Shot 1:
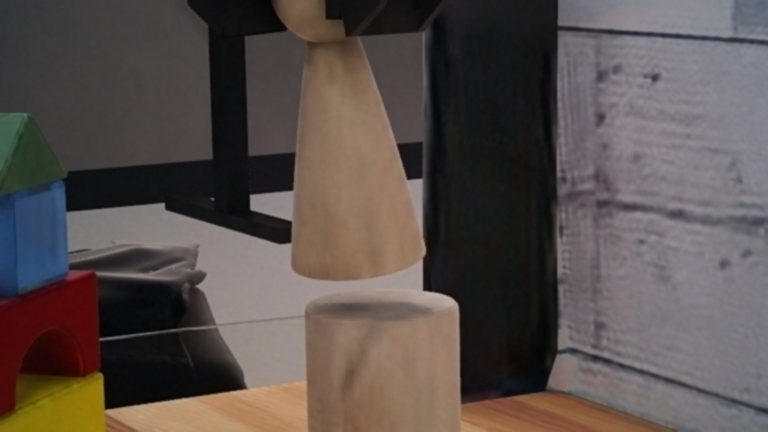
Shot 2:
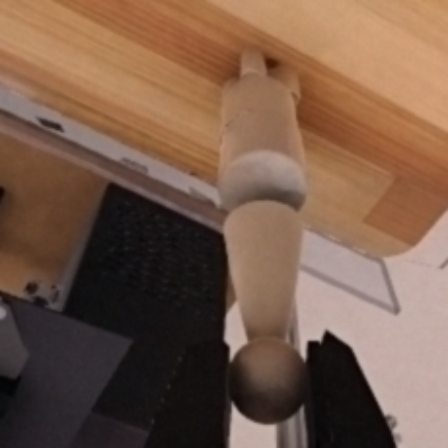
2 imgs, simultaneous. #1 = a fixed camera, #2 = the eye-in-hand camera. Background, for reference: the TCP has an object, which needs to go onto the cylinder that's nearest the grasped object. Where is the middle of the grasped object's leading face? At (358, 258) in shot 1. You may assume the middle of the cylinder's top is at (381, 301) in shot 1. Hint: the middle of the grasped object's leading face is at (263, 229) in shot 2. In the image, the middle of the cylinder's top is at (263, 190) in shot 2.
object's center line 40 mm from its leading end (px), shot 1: (333, 44)

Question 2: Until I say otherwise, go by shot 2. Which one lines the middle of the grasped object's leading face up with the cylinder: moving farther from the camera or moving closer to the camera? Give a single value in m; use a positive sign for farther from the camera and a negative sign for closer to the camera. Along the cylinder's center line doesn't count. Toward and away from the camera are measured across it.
-0.0078

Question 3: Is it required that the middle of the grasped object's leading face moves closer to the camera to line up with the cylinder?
yes

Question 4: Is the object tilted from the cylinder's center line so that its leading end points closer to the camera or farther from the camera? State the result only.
closer
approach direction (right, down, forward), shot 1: [0.02, 0.99, 0.15]
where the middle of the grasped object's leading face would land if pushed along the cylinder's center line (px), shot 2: (263, 211)
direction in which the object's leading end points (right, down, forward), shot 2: [-0.01, -0.64, 0.77]
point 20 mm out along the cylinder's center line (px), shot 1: (379, 195)
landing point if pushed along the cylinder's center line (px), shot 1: (359, 309)
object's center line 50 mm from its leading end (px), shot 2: (268, 377)

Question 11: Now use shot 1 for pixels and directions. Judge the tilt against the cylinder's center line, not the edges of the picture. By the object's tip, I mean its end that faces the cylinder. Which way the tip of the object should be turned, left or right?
It should be turned to the left.

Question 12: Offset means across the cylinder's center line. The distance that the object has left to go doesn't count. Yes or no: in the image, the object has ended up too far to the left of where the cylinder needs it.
Yes
